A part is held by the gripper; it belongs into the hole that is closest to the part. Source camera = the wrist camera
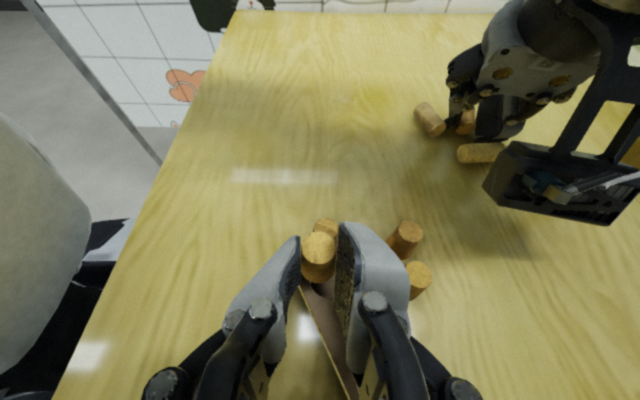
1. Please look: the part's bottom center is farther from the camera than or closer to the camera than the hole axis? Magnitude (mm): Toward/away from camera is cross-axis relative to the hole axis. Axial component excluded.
Farther, 5 mm

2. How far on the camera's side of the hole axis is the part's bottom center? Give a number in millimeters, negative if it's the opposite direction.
-5

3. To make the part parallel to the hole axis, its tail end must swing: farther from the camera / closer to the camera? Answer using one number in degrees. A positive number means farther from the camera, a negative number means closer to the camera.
1
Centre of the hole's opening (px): [328, 278]
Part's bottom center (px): [318, 264]
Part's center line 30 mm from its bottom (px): [318, 247]
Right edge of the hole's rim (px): [346, 280]
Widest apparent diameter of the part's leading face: 37 px
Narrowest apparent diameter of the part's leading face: 36 px
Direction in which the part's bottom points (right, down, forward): [-0.02, 0.53, 0.85]
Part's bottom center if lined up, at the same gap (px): [328, 273]
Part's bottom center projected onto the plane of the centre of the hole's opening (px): [317, 270]
